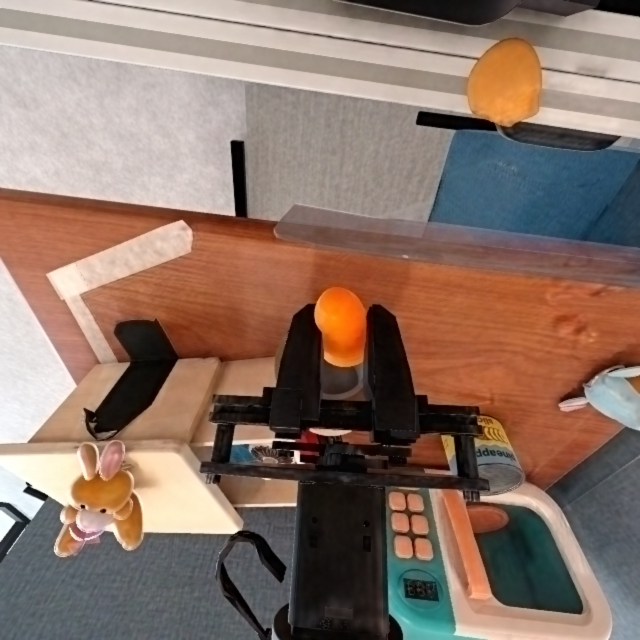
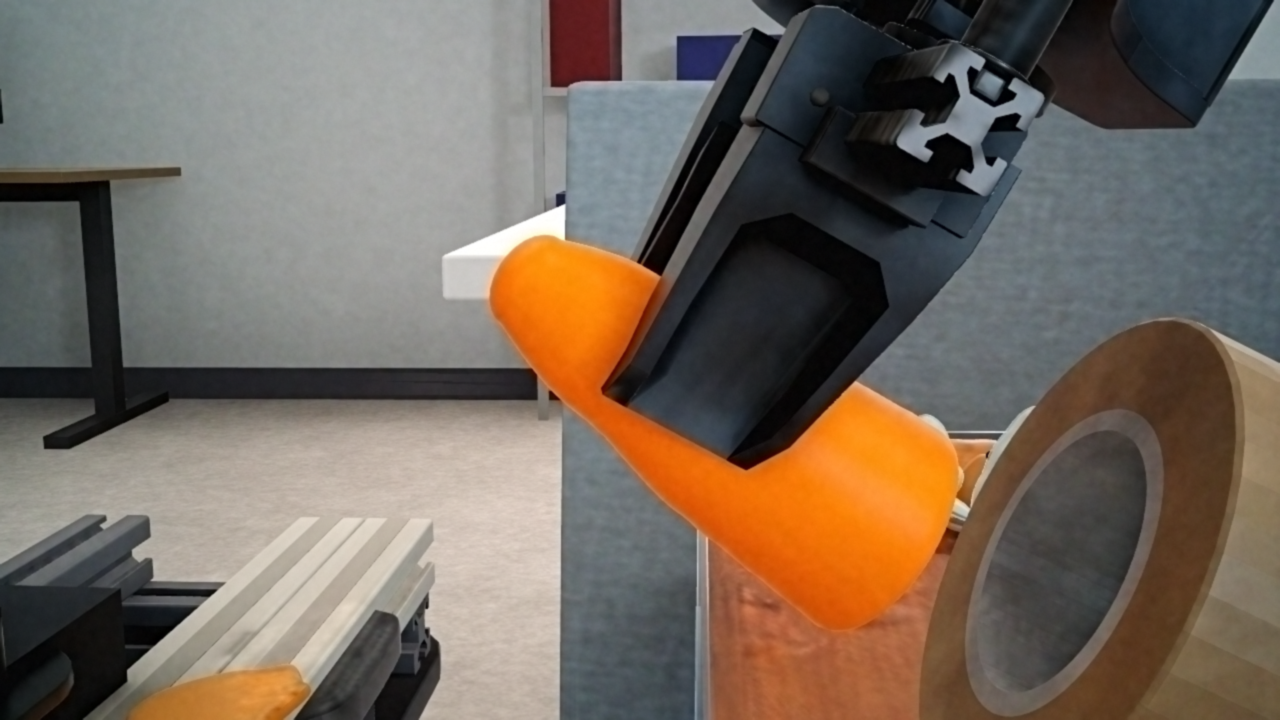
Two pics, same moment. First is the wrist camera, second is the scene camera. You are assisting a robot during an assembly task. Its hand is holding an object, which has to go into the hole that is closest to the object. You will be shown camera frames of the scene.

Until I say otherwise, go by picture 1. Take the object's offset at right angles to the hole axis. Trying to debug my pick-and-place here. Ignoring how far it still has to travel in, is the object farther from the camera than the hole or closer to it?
Farther

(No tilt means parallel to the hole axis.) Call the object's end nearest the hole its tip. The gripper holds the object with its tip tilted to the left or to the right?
The tip is tilted to the right.

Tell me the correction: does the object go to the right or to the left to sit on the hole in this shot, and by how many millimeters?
To the left, 5 millimeters

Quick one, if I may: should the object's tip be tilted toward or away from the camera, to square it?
Toward

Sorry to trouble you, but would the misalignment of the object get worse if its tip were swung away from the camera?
Yes

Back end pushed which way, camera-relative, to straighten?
Away from the camera.
